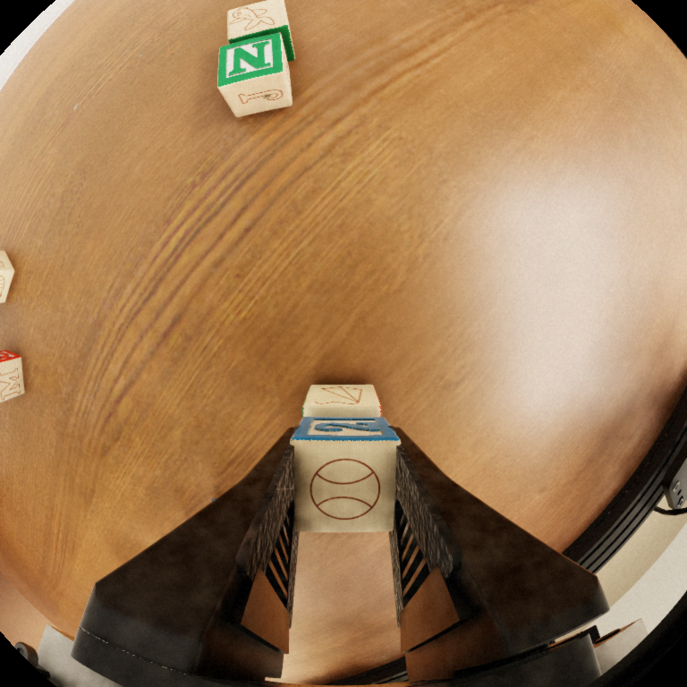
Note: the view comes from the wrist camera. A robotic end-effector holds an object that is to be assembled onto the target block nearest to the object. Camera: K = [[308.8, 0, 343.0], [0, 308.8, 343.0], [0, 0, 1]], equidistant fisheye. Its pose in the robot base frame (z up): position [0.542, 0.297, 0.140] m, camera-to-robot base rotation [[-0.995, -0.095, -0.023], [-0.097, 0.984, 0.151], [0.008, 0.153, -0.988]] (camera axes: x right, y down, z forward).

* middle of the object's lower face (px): (343, 455)
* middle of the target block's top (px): (342, 442)
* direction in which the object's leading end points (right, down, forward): [-0.02, 0.03, 1.00]
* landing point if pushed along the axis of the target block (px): (343, 446)
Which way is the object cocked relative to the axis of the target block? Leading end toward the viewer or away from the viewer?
away
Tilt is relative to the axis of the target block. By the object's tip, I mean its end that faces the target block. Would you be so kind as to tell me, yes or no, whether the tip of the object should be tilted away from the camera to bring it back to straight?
No
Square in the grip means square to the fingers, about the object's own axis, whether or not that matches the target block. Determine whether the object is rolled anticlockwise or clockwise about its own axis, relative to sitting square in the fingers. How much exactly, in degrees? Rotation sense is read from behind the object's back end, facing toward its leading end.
0 deg
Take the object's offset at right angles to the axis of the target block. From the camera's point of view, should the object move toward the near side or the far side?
Toward the near side.
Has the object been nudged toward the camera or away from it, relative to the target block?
Away from it
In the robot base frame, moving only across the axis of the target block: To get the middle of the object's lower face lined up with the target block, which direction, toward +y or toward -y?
-y
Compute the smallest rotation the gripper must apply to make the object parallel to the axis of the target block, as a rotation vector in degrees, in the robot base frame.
[-10, -1, 0]
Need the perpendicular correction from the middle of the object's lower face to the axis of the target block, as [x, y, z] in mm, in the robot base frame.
[0.6, -1.7, 0.0]
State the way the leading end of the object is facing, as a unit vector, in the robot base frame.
[-0.01, 0.18, -0.98]
